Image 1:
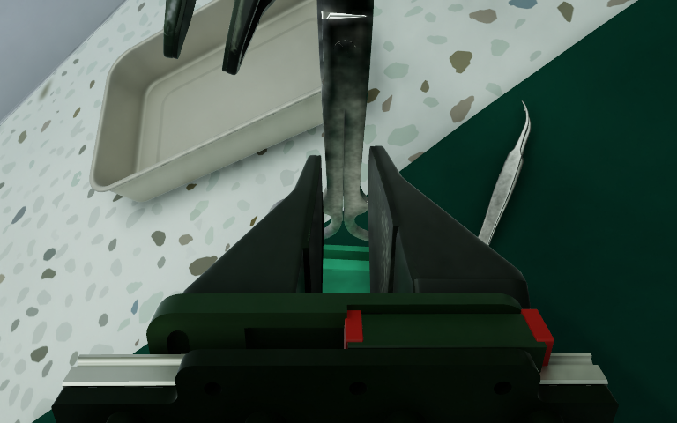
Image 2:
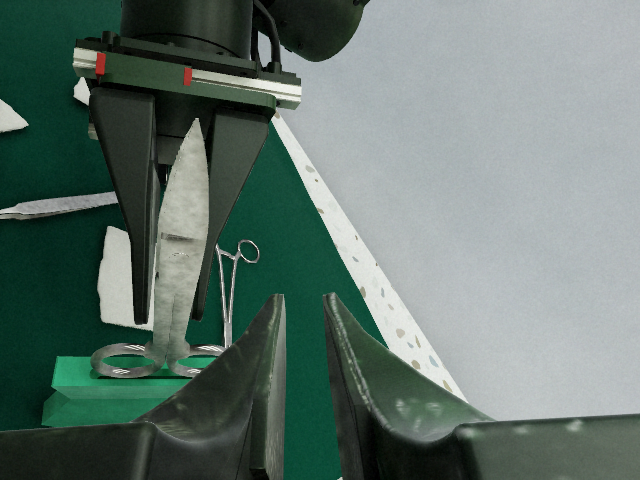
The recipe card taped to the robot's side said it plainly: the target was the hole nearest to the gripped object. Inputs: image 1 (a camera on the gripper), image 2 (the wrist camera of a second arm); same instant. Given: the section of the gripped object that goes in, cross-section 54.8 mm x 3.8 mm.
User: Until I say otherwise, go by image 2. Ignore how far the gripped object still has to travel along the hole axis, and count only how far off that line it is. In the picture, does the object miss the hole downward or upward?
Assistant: It misses downward in the picture.

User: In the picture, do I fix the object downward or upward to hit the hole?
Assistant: Fix it upward in the picture.

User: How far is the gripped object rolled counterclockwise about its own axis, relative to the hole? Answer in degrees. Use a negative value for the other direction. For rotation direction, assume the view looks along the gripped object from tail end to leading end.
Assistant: 1

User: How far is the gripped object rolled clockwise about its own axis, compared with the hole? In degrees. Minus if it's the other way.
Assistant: -1

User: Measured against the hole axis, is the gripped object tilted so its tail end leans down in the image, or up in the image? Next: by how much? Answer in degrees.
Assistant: Up, 11 degrees
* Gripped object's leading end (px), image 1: (343, 239)
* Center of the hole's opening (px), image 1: (347, 255)
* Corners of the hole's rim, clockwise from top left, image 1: (277, 247), (417, 254), (418, 263), (276, 256)
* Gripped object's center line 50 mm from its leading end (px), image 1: (343, 157)
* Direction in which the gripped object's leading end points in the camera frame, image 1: [0.01, 0.55, 0.84]
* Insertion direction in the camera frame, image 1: [-0.06, 0.69, 0.72]
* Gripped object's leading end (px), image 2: (163, 374)
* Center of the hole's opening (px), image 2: (159, 373)
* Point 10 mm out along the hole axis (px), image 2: (158, 369)
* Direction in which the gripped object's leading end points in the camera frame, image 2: [-0.30, 0.58, 0.76]
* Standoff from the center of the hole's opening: 7 mm
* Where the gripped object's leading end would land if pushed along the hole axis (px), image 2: (164, 377)
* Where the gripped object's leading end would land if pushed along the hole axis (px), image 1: (342, 252)

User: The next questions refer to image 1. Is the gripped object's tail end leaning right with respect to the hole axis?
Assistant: No

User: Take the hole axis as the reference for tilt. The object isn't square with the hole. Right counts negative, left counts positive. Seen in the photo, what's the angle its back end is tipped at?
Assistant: 2°
